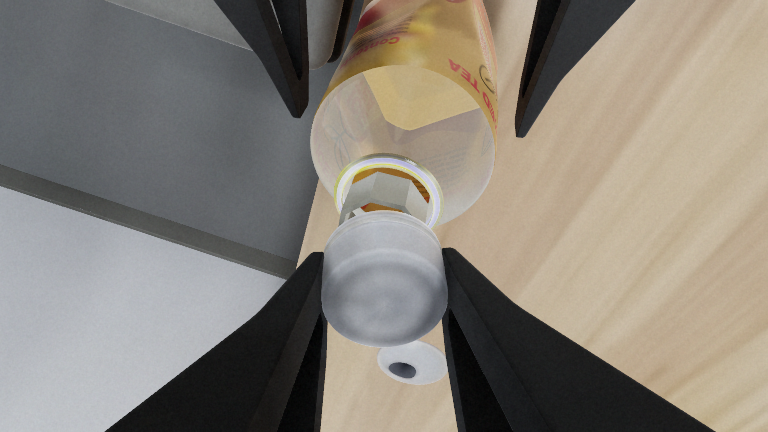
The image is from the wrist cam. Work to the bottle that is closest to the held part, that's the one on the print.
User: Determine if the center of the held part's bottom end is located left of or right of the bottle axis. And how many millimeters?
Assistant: right, 2.6 mm

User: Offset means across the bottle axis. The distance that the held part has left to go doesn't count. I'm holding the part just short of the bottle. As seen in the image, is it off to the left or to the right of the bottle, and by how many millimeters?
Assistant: To the right, 2.6 mm

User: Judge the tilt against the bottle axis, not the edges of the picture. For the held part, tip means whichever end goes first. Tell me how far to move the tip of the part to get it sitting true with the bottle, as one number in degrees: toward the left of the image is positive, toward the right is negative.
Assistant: -10°

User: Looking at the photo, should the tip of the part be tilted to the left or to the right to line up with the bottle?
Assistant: To the right.

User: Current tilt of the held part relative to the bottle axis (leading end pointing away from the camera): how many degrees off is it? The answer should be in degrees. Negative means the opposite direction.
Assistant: +8

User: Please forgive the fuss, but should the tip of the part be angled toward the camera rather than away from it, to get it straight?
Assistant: Yes
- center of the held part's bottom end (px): x=382, y=261
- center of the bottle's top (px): x=379, y=234
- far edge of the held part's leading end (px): x=372, y=305
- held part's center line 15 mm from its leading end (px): x=384, y=302
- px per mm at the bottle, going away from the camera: 2.9
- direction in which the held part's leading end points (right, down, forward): [-0.03, -0.53, 0.85]

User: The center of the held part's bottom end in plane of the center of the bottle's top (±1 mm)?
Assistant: no
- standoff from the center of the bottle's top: 9.5 mm
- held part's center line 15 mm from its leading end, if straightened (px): x=372, y=306
